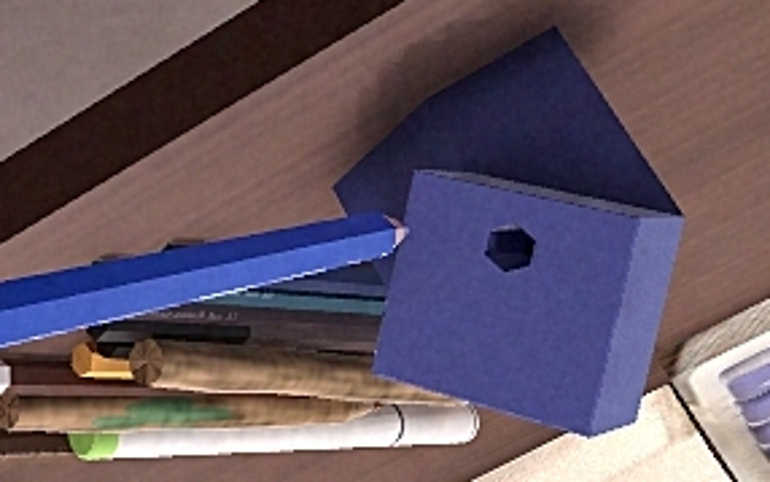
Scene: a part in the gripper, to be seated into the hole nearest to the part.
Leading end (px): (405, 228)
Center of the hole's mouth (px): (509, 247)
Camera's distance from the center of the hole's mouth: 30.8 cm
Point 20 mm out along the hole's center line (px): (466, 250)
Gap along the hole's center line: 31.4 mm
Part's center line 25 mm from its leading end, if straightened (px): (338, 230)
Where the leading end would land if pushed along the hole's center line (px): (477, 227)
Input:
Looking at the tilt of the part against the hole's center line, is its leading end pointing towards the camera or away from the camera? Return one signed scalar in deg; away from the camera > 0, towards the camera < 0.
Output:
0
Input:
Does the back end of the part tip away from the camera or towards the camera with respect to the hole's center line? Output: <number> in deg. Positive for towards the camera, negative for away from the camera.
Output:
0
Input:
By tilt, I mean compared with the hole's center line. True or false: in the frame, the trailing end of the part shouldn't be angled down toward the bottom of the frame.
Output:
True
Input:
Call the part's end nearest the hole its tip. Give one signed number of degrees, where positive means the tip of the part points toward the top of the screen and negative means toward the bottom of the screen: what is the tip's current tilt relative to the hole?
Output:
4
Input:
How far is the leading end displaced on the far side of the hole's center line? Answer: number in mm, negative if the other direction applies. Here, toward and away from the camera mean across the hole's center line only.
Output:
5.1
